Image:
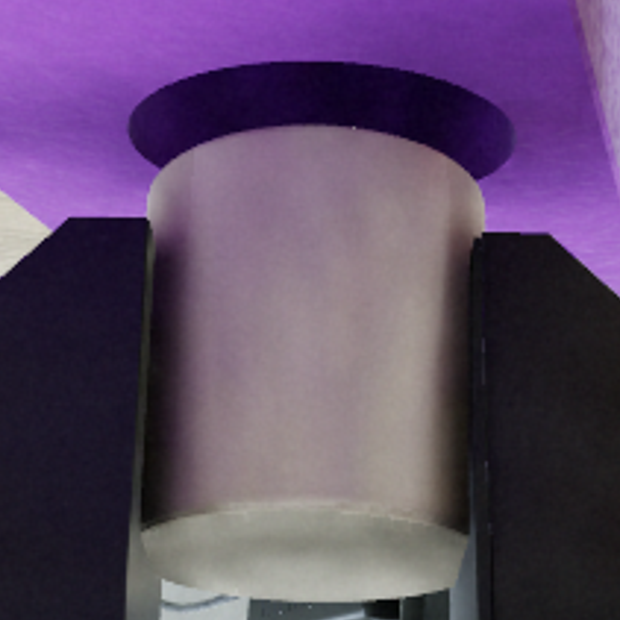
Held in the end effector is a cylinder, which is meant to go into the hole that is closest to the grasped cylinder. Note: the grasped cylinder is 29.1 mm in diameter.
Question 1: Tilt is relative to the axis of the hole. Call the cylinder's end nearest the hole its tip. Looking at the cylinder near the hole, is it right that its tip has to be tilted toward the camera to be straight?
Yes
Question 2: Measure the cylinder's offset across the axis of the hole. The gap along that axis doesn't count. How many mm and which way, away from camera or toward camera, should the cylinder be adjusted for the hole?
2 mm toward the camera.
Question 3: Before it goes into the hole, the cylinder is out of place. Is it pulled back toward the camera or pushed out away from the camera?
Pushed out
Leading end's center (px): (316, 201)
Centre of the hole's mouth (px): (321, 141)
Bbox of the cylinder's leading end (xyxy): [148, 120, 484, 270]
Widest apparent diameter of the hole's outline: 388 px
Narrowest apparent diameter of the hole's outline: 144 px
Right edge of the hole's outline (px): (515, 147)
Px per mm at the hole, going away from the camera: 4.3
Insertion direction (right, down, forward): [0.03, -0.91, 0.41]
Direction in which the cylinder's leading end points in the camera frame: [0.02, -0.86, 0.52]
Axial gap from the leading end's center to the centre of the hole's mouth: 5 mm
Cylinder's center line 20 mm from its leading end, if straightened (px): (308, 433)
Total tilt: 7 degrees
